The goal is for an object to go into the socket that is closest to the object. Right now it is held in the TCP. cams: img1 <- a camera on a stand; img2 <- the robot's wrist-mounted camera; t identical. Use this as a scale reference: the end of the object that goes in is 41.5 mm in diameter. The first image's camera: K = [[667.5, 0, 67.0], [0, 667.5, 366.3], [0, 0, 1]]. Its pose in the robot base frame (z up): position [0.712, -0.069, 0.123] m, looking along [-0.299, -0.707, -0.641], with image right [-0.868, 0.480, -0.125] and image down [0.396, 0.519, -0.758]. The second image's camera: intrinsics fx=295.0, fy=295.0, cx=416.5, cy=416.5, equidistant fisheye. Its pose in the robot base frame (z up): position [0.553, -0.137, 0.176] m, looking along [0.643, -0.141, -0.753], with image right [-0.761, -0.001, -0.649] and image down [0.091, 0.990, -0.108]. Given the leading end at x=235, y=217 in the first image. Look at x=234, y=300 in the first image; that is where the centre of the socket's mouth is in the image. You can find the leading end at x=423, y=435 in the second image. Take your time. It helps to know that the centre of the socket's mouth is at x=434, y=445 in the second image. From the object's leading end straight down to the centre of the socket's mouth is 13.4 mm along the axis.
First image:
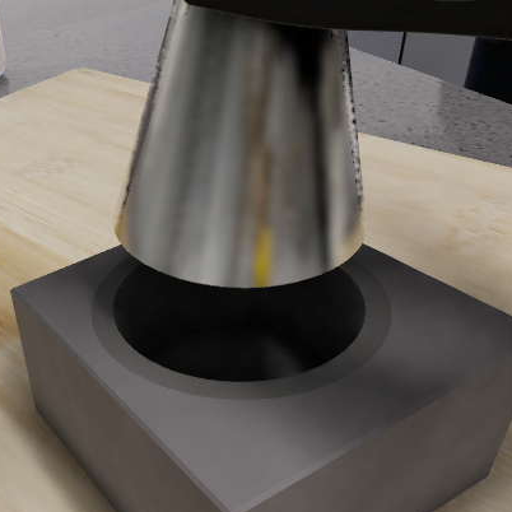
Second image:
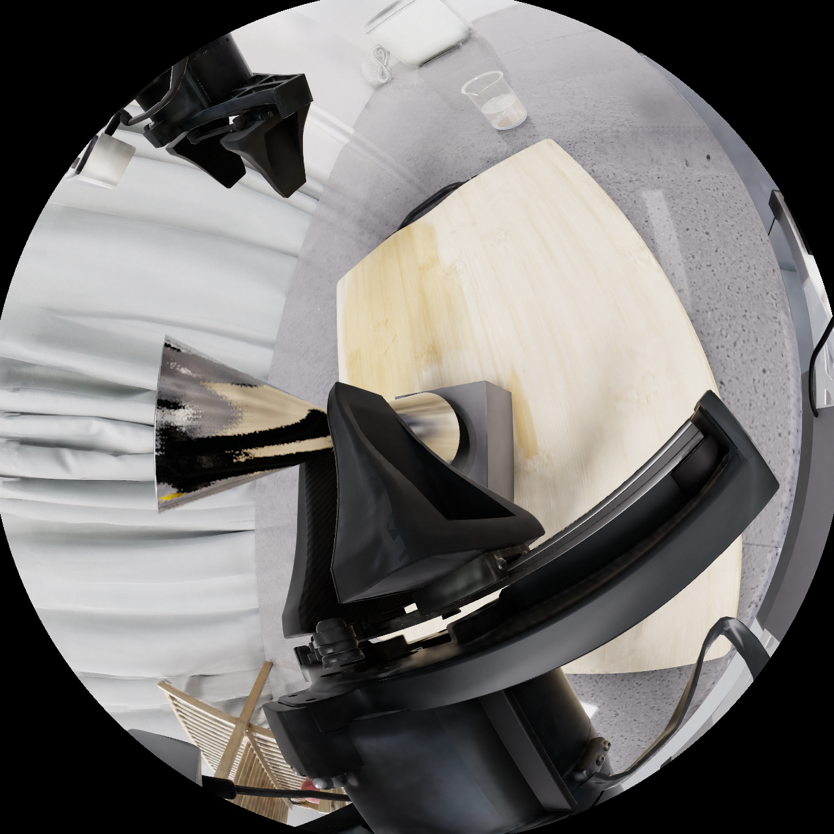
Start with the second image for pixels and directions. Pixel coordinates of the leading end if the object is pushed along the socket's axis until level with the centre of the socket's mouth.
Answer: x=439, y=436
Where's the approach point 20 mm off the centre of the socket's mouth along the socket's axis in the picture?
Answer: x=409, y=443
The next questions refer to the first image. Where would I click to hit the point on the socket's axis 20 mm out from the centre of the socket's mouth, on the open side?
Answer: x=238, y=196
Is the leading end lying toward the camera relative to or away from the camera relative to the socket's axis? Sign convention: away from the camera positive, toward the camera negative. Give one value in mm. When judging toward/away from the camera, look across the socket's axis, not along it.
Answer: +5.5
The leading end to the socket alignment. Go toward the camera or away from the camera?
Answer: Toward
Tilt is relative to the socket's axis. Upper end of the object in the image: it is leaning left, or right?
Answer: right
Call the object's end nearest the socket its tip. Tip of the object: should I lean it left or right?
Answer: Right.
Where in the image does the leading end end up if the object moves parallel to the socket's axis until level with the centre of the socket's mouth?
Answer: x=232, y=283
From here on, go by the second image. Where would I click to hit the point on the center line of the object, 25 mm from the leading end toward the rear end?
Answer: x=386, y=434
